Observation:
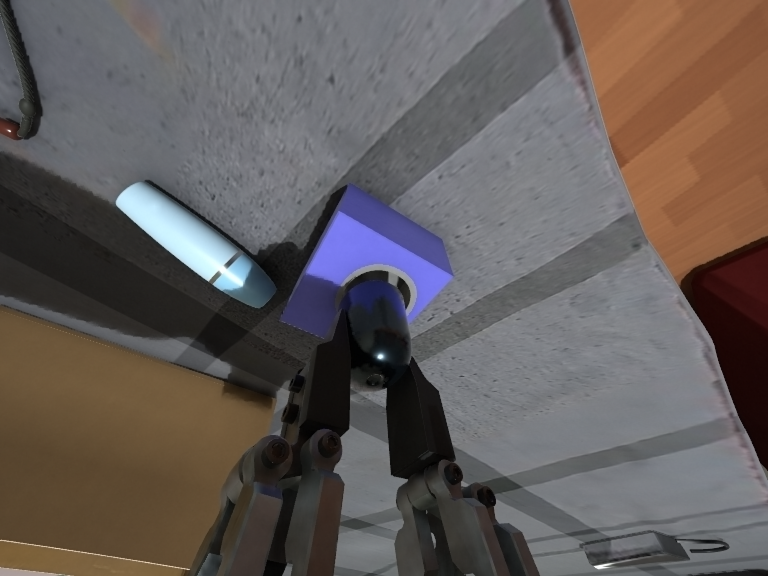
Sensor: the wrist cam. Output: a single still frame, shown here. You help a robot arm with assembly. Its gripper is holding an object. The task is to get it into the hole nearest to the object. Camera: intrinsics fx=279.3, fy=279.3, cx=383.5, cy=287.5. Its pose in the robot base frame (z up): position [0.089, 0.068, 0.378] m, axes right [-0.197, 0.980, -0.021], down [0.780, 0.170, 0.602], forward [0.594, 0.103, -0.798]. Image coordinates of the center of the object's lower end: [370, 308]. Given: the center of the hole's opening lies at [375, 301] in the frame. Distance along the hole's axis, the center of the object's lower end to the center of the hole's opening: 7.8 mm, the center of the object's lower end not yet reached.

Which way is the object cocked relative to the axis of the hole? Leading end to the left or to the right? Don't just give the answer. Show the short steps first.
Leading end at [370, 308]
30 mm back along its center line: [373, 356]
If it were straight, that would be at [366, 355]
The difference has a component of 7.0 px to the right
At about 2.36 px/mm, that's 7.0 / 2.36 = 3.0 mm
Its tail end leans asin(3.0 / 30) = 6° that way, so its leading end points to the left
Final answer: left

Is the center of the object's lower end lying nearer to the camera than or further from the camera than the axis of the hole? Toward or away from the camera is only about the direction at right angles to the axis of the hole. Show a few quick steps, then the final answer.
Leading end at [370, 308], hole at [375, 301]
Gap along the axis ≈ 7.8 mm
Pushed straight in, it lands at [371, 299]
Its miss has a component of 1.9 px nearer to the camera
Scale that way ≈ 1.45 px/mm
Offset = 1.9 / 1.45 = 1.3 mm
Final answer: nearer

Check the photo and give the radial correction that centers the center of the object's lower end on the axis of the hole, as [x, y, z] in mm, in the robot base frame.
[1.0, 2.3, 0.0]

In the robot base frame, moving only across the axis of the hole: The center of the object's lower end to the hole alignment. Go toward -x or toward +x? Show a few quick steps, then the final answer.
Move to the right ≈ 2.2 mm, along [-0.11, 0.99, 0.00]
Move further from the camera ≈ 1.3 mm, along [0.99, 0.11, 0.00]
x: 2.2 × -0.11 + 1.3 × 0.99 = 1.0 mm
Final answer: +x

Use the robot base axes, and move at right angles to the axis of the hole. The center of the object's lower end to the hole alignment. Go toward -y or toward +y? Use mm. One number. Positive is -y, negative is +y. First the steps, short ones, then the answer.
Move to the right ≈ 2.2 mm, along [-0.11, 0.99, 0.00]
Move further from the camera ≈ 1.3 mm, along [0.99, 0.11, 0.00]
y: 2.2 × 0.99 + 1.3 × 0.11 = 2.3 mm
Final answer: -2.3

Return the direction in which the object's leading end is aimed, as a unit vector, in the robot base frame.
[0.00, -0.10, -0.99]

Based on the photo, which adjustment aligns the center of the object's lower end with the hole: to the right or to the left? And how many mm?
right, 2.2 mm
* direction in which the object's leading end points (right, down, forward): [-0.08, -0.61, 0.79]
